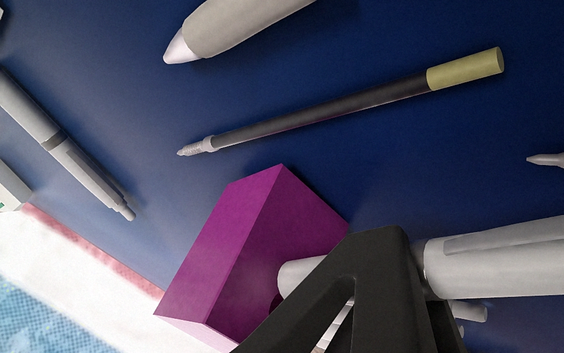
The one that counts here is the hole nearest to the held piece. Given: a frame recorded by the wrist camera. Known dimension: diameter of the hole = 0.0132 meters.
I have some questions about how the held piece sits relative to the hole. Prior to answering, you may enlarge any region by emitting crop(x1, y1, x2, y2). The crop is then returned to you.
crop(180, 133, 400, 353)
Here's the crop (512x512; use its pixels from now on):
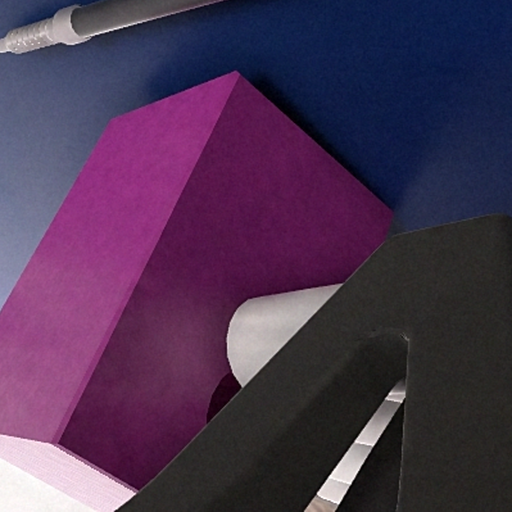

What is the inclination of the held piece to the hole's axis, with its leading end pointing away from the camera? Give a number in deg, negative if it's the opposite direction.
-2.9

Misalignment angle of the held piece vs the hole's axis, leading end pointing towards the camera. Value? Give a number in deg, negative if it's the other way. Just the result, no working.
+2.9

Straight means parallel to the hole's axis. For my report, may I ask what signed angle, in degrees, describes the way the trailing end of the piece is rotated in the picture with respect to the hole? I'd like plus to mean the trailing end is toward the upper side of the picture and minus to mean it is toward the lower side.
+3.9°
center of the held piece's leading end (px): (262, 346)
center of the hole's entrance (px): (251, 421)
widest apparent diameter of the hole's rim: 120 px
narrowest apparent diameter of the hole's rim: 86 px
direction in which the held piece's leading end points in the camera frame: [-0.66, 0.27, 0.70]
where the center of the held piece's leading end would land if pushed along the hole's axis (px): (251, 346)
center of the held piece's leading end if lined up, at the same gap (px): (263, 422)
